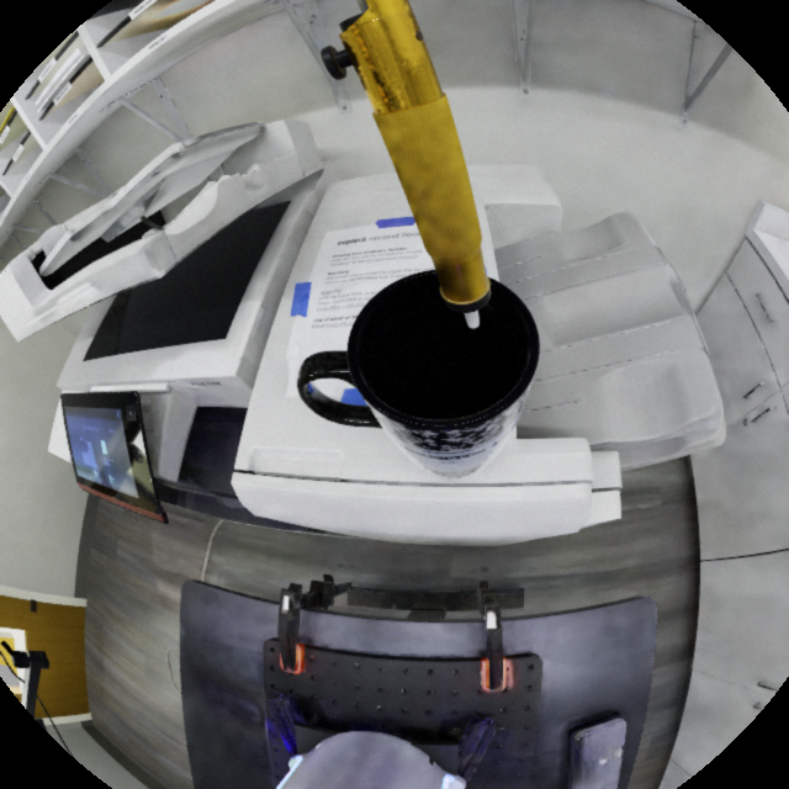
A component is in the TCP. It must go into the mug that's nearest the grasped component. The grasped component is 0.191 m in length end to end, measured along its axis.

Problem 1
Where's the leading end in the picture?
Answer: [473, 324]
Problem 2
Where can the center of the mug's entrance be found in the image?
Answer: [441, 334]
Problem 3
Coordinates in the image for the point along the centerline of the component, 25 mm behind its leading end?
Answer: [464, 283]
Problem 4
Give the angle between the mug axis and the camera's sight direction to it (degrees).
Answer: 36
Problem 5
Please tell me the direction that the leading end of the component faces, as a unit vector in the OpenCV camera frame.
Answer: [0.33, 0.46, 0.82]
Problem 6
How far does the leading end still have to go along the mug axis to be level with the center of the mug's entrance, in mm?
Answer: 2 mm
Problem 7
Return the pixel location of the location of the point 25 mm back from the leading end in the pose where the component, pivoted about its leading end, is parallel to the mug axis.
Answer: [473, 284]
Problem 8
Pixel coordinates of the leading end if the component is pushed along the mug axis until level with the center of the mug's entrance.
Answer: [473, 326]
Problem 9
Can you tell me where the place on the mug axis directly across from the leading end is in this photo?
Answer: [441, 332]
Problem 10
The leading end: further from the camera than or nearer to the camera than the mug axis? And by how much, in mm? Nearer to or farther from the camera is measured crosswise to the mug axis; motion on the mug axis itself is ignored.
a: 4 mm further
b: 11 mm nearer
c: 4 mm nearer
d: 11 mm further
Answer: a
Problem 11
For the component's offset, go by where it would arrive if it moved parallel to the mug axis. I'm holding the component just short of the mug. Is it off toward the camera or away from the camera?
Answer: It's off away from the camera.
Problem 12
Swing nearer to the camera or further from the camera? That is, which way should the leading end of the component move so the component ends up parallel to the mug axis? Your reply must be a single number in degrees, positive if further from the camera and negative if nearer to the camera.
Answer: 2
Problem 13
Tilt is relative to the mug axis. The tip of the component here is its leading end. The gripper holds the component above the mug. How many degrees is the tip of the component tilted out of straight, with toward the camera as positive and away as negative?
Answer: +2°
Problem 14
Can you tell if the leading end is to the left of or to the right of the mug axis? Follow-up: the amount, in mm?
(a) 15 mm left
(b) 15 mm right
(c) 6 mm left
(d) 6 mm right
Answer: b
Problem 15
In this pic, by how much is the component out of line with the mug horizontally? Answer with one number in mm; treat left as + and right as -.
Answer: -15 mm
